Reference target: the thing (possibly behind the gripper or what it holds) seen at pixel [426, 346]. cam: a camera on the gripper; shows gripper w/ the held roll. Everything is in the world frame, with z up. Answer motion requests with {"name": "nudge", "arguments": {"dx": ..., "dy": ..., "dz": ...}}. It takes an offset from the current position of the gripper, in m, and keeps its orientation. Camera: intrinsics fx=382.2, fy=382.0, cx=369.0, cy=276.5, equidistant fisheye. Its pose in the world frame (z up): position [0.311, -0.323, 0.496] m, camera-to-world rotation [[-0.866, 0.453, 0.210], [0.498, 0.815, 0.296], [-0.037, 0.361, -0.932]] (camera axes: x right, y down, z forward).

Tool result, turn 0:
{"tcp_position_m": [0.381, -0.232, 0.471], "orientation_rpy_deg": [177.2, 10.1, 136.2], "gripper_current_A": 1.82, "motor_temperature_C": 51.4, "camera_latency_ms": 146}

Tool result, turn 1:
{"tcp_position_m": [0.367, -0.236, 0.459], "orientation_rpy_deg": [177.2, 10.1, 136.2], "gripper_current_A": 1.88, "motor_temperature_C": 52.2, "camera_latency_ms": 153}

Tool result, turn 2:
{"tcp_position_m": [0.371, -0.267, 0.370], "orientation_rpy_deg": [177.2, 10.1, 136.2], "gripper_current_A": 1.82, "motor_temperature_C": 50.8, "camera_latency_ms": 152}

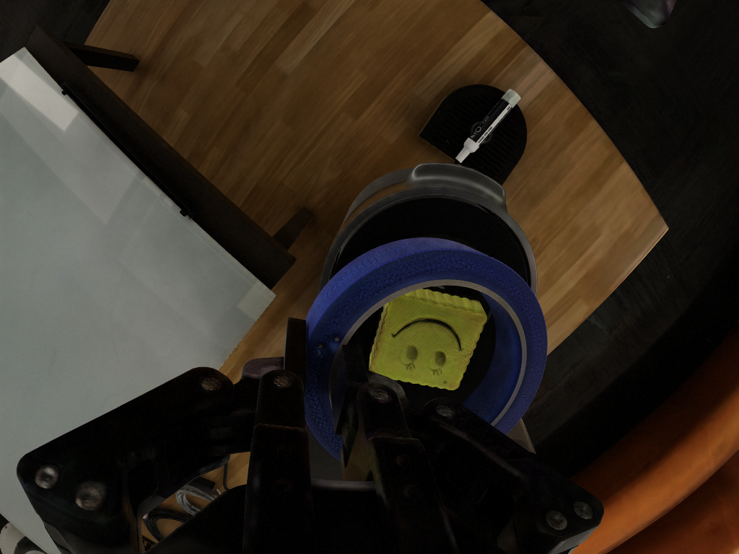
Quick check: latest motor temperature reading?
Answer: 50.8 C
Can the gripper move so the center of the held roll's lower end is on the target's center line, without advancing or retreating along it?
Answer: {"name": "nudge", "arguments": {"dx": -0.001, "dy": 0.013, "dz": 0.000}}
